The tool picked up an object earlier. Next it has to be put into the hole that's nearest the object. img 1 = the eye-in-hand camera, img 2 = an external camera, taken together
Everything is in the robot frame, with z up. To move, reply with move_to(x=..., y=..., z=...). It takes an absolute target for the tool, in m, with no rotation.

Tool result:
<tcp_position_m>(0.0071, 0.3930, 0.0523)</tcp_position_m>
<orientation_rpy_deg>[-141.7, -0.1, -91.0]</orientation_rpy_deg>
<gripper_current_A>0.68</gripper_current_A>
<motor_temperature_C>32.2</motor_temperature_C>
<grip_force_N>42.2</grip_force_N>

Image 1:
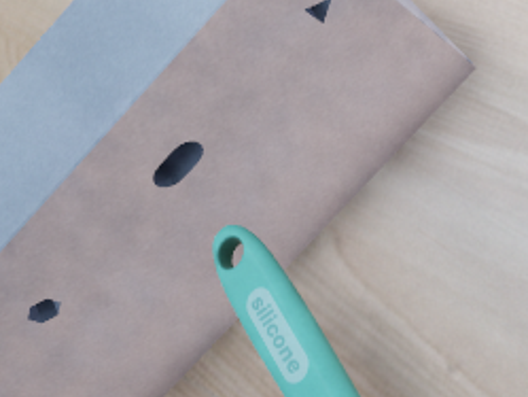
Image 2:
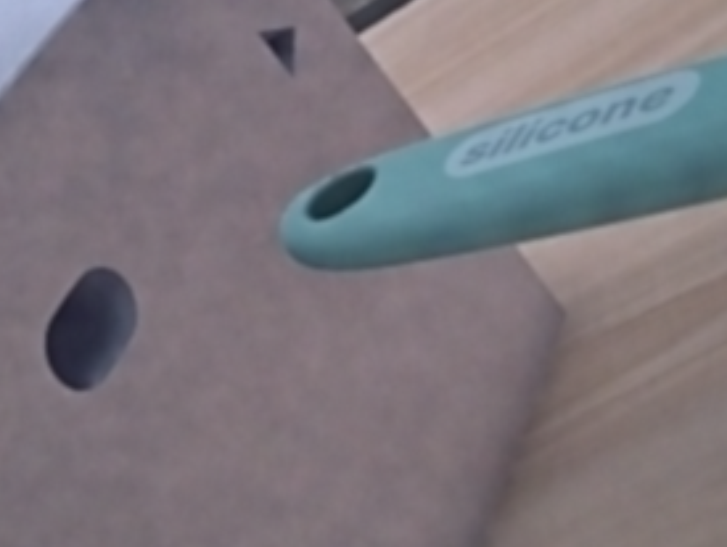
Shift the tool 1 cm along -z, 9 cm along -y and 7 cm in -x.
move_to(x=-0.0629, y=0.3030, z=0.0423)
